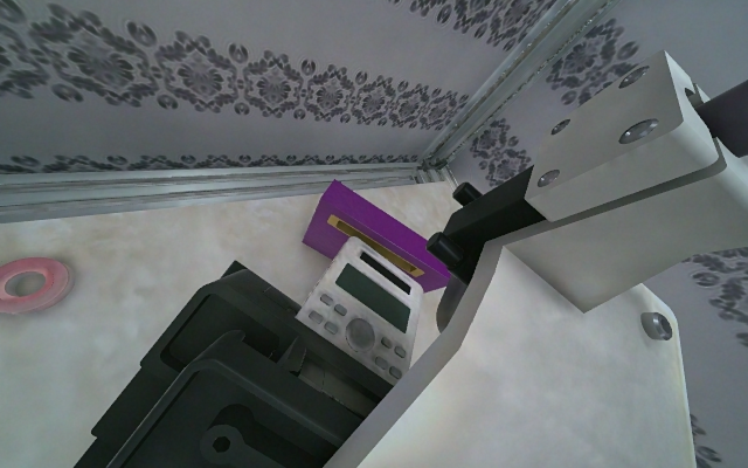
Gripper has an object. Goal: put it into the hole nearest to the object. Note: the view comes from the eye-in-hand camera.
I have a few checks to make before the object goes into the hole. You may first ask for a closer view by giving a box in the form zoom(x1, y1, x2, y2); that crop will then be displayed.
zoom(250, 160, 460, 370)
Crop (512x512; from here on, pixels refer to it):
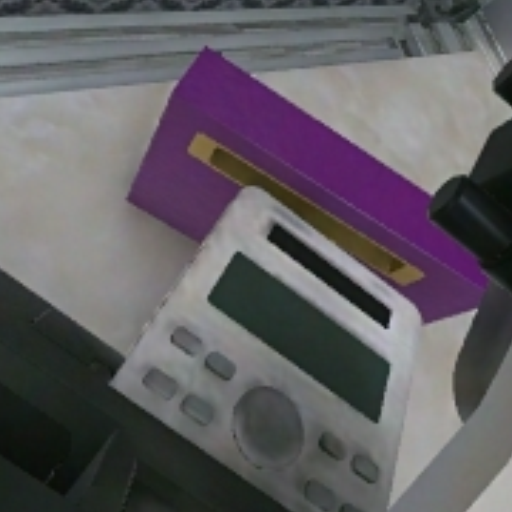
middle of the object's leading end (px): (330, 255)
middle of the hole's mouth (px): (308, 213)
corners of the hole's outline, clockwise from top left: (217, 145), (408, 265), (388, 274), (206, 161)
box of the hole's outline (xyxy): [206, 145, 408, 274]
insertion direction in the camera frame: [0.37, -0.75, 0.55]
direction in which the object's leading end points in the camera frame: [0.30, -0.52, 0.80]
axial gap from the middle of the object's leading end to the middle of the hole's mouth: 8.4 mm
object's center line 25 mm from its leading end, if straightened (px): (304, 317)
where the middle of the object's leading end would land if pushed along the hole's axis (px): (337, 235)

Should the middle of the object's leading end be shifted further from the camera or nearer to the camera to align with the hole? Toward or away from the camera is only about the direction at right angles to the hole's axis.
nearer

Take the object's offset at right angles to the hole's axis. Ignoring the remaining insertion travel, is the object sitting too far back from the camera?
Yes.

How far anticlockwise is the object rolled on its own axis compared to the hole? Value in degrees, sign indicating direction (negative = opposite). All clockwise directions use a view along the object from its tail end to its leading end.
0

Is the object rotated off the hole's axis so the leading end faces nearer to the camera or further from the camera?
further

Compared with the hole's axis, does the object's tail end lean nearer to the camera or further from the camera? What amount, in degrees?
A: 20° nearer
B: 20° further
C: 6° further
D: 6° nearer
A
